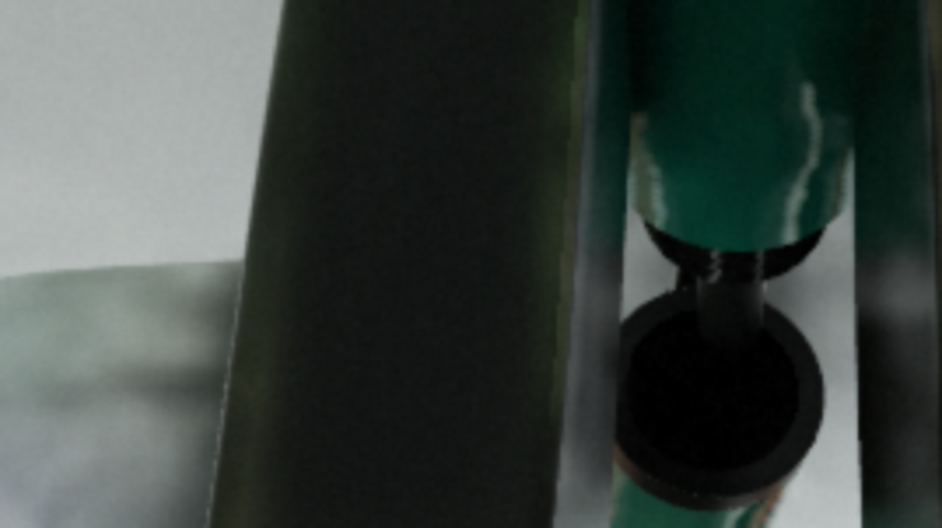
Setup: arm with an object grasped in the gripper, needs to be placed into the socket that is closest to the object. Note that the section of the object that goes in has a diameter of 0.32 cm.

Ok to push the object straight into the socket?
No. Swing the object's rear end 5.3 degrees right and 6.9 degrees farther from the camera, pivoting on its leading end. Move the object 3.4 mm closer to the camera. Then guide it straight in.

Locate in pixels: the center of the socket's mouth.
[712, 388]

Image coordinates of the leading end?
[730, 321]

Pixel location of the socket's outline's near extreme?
[687, 466]

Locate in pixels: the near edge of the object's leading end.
[720, 350]

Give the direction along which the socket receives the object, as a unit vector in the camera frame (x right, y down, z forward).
[-0.10, 0.47, 0.88]

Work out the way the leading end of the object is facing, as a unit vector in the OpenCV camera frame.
[0.03, 0.39, 0.92]

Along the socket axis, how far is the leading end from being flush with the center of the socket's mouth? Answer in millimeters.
0.8 mm

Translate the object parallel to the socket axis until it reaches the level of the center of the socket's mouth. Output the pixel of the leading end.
[727, 328]

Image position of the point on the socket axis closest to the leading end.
[714, 381]
